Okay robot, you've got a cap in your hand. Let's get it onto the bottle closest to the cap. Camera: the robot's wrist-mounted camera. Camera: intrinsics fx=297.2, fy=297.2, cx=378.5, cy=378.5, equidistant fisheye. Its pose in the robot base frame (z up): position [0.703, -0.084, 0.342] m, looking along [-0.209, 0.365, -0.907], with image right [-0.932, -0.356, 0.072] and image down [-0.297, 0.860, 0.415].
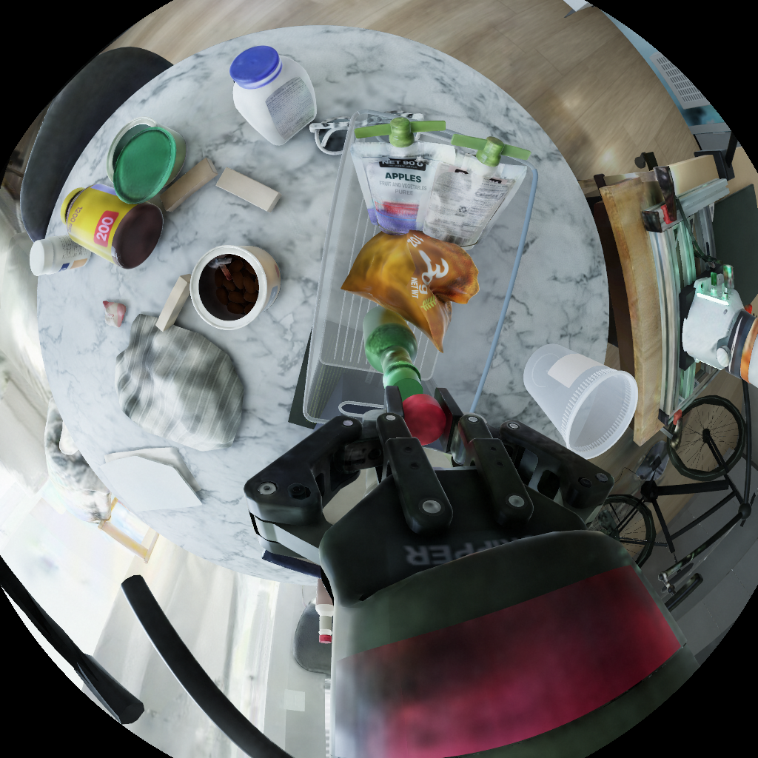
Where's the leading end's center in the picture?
(418,414)
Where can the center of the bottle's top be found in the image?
(406,393)
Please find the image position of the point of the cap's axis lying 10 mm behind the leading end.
(422,422)
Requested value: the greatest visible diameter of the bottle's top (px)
34 px
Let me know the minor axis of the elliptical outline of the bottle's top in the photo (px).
30 px
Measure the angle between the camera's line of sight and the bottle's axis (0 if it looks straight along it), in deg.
29°
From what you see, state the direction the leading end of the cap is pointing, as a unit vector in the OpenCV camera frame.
[-0.07, -0.34, 0.94]
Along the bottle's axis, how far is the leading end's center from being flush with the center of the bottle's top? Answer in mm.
27.4 mm
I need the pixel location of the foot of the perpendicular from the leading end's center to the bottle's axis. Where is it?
(414,417)
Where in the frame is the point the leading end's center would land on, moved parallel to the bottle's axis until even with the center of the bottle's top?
(410,391)
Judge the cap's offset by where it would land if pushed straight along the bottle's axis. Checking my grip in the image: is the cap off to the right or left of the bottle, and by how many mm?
Right, 2.9 mm
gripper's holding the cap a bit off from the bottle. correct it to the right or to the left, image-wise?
to the left
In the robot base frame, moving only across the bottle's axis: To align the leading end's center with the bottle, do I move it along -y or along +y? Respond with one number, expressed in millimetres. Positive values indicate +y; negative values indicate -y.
2.5
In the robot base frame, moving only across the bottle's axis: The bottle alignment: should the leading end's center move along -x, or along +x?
+x
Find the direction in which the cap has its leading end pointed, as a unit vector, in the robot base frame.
[-0.03, 0.07, -1.00]
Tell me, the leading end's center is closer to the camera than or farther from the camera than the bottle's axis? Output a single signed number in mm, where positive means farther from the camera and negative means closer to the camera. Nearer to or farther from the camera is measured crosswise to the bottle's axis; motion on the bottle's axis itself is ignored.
-0.9
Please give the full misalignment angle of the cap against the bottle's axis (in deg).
5°
